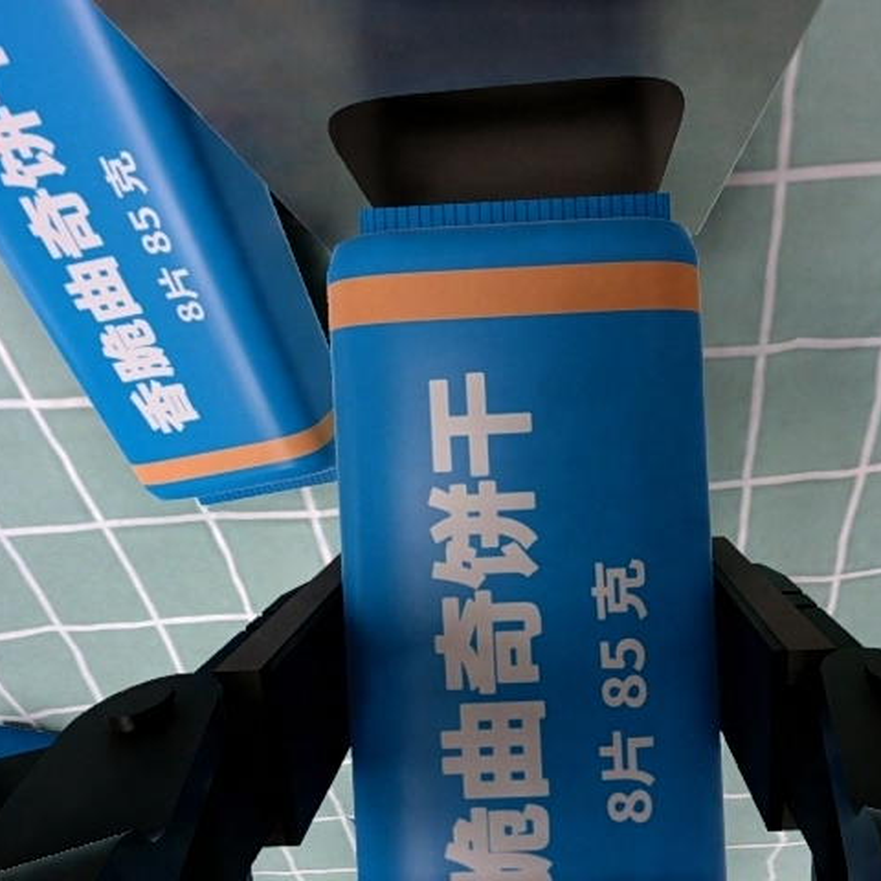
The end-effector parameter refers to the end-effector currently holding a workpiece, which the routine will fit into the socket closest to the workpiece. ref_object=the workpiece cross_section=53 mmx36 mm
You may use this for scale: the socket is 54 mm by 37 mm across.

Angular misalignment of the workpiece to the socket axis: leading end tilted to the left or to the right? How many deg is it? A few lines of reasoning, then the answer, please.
Leading end at (513, 202)
50 mm back along its center line: (528, 506)
If it were straight, that would be at (537, 508)
The difference has a component of 8.7 px to the left
At about 6.29 px/mm, that's 8.7 / 6.29 = 1.4 mm
Its back end leans asin(1.4 / 50) = 2° that way, so its leading end points to the right
Final answer: 2 degrees right

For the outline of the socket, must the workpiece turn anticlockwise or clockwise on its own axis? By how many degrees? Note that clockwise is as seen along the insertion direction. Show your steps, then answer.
Across its leading end, its midline runs from (369, 209) to (659, 194)
Matched to the socket, that would run from (369, 210) to (659, 193)
So it's rolled about 0°
Final answer: 0 degrees

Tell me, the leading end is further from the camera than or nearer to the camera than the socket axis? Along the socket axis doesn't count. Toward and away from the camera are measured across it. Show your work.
Leading end at (513, 202), socket at (513, 171)
Gap along the axis ≈ 7.8 mm
Pushed straight in, it lands at (510, 157)
Its miss has a component of 14.3 px nearer to the camera
Scale that way ≈ 3.85 px/mm
Offset = 14.3 / 3.85 = 3.7 mm
Final answer: Nearer

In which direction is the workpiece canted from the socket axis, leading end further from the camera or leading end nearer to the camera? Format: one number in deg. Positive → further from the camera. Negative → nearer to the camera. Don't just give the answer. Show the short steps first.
If it were straight, the workpiece would be seen about 58° from end-on
It's seen about 65° from end-on
Its back end leans 65 - 58 = 7° further from the camera, so its leading end points nearer to the camera
Final answer: -7

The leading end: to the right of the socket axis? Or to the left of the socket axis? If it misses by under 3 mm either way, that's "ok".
ok

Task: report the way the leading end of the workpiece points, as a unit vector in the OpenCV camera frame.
[-0.05, -1.00, -0.01]

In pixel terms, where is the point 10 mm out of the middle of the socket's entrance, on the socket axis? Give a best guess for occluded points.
(517, 226)
